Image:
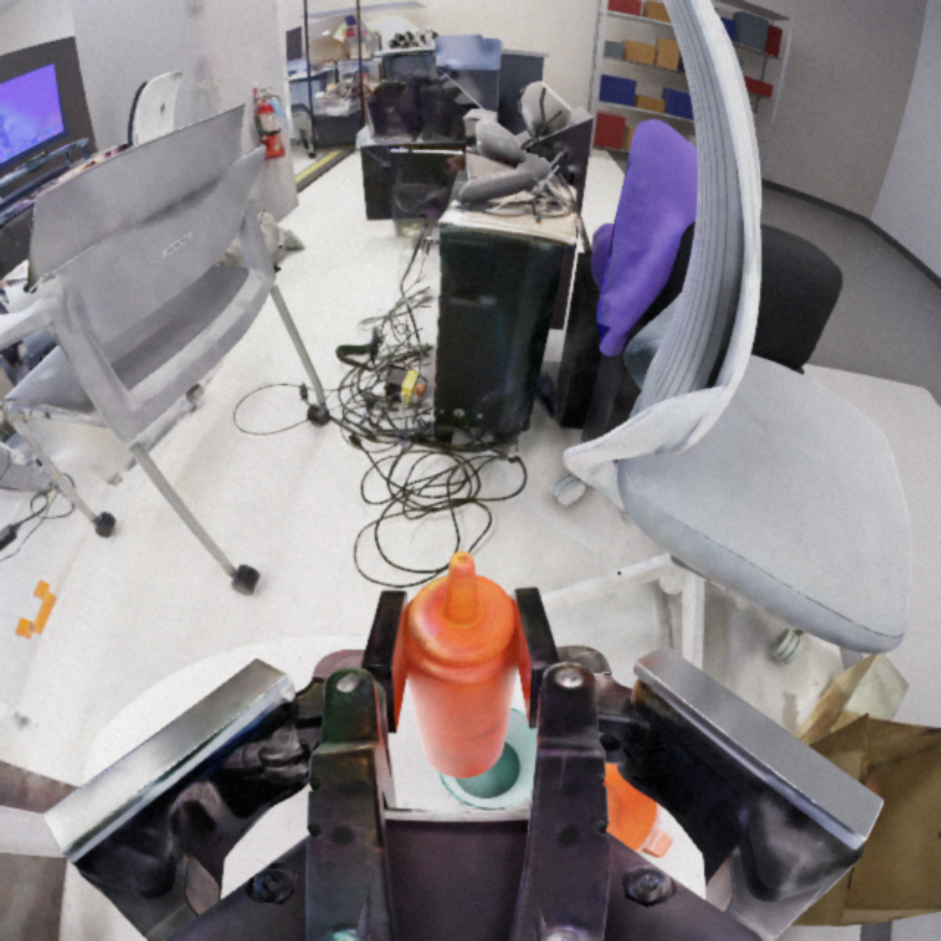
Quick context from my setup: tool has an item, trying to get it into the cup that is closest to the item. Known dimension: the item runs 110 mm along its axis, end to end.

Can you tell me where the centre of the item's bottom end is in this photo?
(462, 740)
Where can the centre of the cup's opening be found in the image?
(494, 757)
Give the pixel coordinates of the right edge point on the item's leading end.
(503, 740)
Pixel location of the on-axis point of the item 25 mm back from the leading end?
(463, 721)
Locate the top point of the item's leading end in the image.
(462, 704)
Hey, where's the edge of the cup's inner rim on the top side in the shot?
(493, 705)
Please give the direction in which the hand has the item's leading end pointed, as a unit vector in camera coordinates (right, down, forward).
[-0.03, 0.77, 0.64]
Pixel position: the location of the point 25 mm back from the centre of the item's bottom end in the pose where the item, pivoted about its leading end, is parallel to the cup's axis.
(462, 731)
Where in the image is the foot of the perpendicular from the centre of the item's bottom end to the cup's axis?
(494, 755)
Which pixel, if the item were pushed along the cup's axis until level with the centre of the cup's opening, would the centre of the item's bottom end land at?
(462, 742)
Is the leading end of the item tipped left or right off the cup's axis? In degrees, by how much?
left, 1°
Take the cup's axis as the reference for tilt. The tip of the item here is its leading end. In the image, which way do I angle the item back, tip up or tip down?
Tip up
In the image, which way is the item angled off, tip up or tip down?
Tip down
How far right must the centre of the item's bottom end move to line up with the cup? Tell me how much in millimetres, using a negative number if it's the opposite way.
13.2
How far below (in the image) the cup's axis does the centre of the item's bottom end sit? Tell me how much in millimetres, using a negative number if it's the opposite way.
-6.7
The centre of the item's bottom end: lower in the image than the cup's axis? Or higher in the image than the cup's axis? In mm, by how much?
higher, 6.7 mm
